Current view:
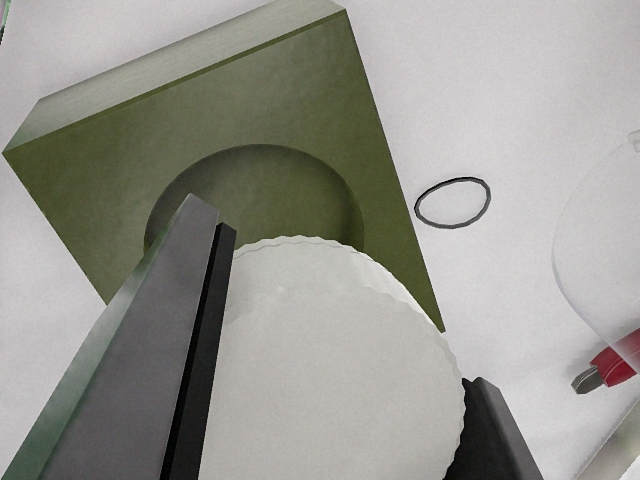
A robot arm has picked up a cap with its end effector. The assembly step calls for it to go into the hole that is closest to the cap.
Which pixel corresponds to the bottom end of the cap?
(290, 361)
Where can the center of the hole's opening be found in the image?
(258, 249)
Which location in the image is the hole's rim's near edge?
(230, 147)
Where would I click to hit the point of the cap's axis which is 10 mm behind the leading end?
(302, 398)
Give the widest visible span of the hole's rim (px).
223
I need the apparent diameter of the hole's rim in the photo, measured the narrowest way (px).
193
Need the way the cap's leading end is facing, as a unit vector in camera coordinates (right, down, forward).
[-0.19, -0.30, 0.93]
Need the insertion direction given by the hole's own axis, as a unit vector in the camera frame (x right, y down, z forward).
[-0.22, -0.46, 0.86]
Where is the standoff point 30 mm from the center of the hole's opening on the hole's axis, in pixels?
(283, 345)
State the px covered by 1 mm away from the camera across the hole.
4.5
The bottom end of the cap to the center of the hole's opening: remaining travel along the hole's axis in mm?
33.6 mm
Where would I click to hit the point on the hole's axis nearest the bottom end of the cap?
(287, 360)
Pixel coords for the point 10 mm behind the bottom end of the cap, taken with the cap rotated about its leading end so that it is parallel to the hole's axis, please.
(303, 410)
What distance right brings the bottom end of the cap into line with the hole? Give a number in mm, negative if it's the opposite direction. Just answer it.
-0.3
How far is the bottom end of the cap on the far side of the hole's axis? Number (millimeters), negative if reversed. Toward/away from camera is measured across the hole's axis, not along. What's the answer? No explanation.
0.2
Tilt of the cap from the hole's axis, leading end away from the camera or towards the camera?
away
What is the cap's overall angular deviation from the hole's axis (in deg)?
11
